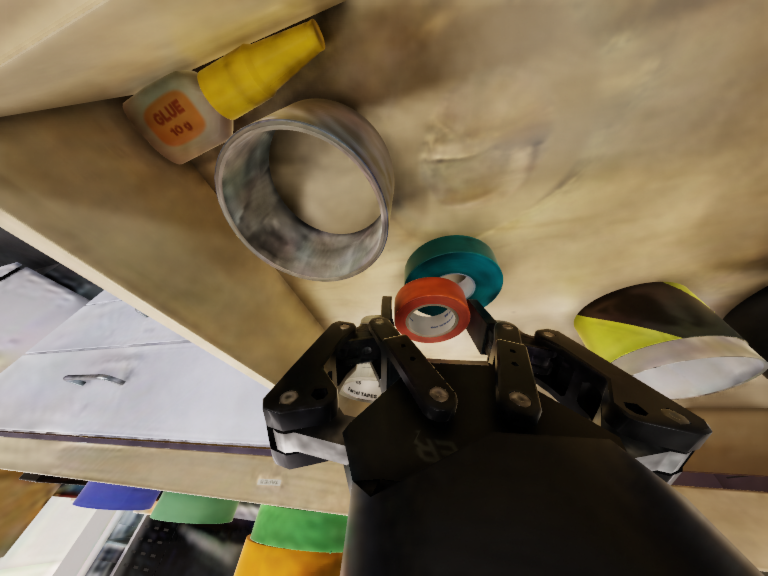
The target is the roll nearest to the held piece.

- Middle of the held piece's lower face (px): (429, 302)
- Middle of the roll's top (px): (451, 290)
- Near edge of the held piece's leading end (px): (424, 276)
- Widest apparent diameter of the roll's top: 100 px
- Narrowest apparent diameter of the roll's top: 65 px
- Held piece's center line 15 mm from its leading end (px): (431, 317)
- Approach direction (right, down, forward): [0.08, -0.73, 0.68]
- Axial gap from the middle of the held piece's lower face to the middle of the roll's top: 8.5 mm
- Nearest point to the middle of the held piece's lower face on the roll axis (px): (453, 298)
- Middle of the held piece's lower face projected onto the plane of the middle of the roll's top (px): (428, 294)
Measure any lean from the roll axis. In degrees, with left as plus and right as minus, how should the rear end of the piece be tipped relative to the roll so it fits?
+2.9°
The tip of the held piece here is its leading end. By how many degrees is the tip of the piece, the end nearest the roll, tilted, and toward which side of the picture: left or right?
2.9° to the left
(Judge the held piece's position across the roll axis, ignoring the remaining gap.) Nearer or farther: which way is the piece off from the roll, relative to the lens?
Farther
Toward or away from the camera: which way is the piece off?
Away from the camera
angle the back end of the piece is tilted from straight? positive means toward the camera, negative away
+4.1°
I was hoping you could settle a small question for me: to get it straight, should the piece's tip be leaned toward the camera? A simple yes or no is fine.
Yes
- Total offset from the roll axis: 18.0 mm
